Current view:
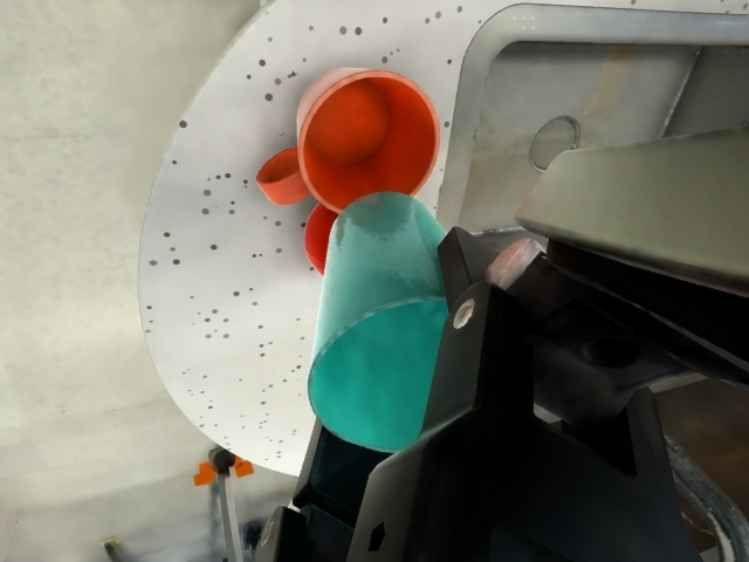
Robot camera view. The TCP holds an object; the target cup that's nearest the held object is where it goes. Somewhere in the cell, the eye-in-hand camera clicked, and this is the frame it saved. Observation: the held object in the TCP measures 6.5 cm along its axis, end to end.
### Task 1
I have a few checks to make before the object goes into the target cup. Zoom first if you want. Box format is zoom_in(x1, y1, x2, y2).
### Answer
zoom_in(80, 70, 530, 520)
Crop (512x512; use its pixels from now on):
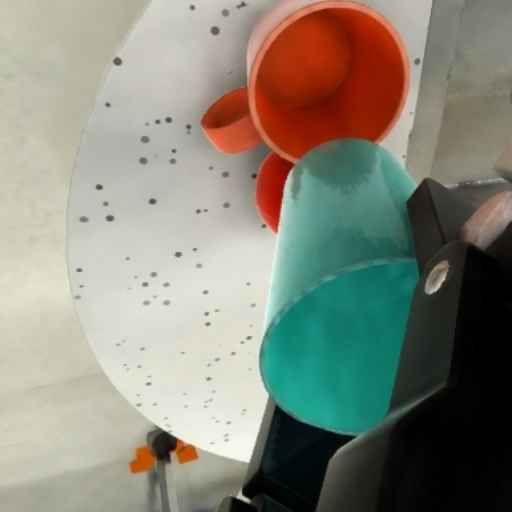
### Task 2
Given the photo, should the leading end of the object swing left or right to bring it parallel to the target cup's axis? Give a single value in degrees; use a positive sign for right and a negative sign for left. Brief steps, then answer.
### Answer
Leading end at (345, 194)
50 mm back along its center line: (373, 307)
If it were straight, that would be at (418, 308)
The difference has a component of 44.7 px left
At about 4.28 px/mm, that's 44.7 / 4.28 = 10.4 mm
Its back end leans asin(10.4 / 50) = 12° that way, so its leading end points right
Answer: -12
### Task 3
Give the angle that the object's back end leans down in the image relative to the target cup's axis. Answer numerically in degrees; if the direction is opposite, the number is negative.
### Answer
-3
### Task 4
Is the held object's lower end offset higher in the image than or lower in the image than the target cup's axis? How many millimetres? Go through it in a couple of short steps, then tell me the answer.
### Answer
Leading end at (345, 194), target cup at (333, 92)
Gap along the axis ≈ 39.2 mm
Pushed straight in, it lands at (309, 139)
Its miss has a component of 43.0 px down in the image
Scale that way ≈ 2.69 px/mm
Offset = 43.0 / 2.69 = 16.0 mm
Answer: lower, 16.0 mm
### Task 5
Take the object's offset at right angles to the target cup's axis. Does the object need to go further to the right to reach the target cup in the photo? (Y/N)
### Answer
Y
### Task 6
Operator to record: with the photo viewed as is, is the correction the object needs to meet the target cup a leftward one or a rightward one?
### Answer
Rightward
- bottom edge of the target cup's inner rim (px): (333, 163)
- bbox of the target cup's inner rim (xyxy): [255, 7, 404, 163]
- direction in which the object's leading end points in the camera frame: [-0.11, -0.56, 0.82]
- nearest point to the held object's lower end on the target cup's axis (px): (375, 141)
